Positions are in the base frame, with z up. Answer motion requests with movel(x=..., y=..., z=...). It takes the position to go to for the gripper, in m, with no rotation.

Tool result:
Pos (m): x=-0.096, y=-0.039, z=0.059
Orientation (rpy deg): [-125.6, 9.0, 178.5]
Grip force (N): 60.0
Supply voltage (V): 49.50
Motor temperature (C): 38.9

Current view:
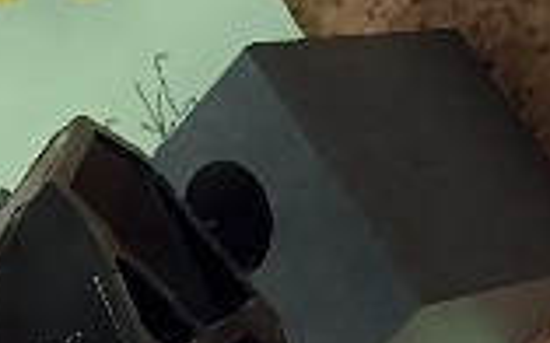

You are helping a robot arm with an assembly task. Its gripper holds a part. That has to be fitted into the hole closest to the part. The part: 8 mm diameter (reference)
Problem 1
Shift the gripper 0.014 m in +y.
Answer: movel(x=-0.096, y=-0.025, z=0.059)
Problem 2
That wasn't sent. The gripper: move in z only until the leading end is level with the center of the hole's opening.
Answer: movel(x=-0.096, y=-0.039, z=0.058)
